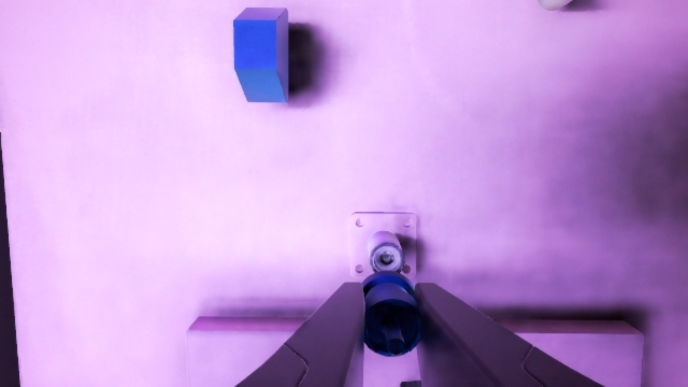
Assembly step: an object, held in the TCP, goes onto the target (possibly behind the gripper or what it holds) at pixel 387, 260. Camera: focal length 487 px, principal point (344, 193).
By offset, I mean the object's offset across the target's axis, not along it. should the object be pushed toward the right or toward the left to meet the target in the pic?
toward the right
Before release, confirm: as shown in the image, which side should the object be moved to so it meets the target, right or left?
Right
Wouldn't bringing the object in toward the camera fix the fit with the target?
Yes
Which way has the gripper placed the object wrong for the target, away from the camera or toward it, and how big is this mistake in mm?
Away from the camera, 7.8 mm.
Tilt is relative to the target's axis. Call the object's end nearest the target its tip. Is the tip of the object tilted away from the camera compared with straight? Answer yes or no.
no
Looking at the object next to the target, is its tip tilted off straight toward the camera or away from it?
Its tip is tilted off toward the camera.
